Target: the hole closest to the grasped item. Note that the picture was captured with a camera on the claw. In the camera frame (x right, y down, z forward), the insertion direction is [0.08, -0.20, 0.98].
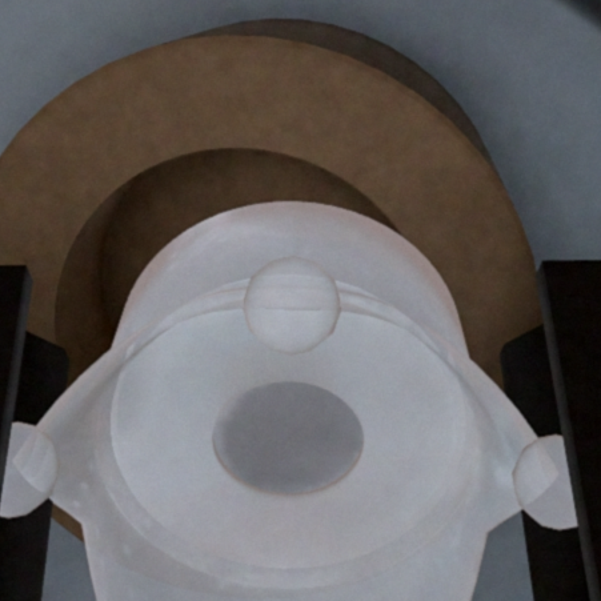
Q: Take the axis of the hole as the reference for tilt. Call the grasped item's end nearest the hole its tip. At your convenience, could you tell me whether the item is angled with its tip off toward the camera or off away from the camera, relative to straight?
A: Toward
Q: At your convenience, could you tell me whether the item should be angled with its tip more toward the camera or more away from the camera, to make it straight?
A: Away
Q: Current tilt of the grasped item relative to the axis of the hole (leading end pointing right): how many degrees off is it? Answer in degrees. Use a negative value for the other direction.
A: -9
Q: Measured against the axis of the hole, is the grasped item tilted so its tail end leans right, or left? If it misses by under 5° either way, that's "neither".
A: right
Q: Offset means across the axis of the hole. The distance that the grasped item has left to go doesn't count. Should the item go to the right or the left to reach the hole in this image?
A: The left
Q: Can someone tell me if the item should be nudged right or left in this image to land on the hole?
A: It should be nudged left.
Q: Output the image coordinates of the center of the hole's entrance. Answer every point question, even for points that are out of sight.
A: [241, 336]
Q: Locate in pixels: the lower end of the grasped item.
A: [290, 355]
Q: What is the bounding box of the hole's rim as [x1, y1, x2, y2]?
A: [54, 148, 432, 509]
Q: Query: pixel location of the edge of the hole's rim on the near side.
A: [304, 159]
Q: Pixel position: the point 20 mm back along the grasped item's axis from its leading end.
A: [287, 476]
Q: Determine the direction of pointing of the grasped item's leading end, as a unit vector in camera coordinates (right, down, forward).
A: [-0.01, -0.40, 0.92]
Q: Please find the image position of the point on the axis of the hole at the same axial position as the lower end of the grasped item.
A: [233, 352]
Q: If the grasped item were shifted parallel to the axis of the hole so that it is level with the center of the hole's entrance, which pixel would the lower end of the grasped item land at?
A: [295, 339]
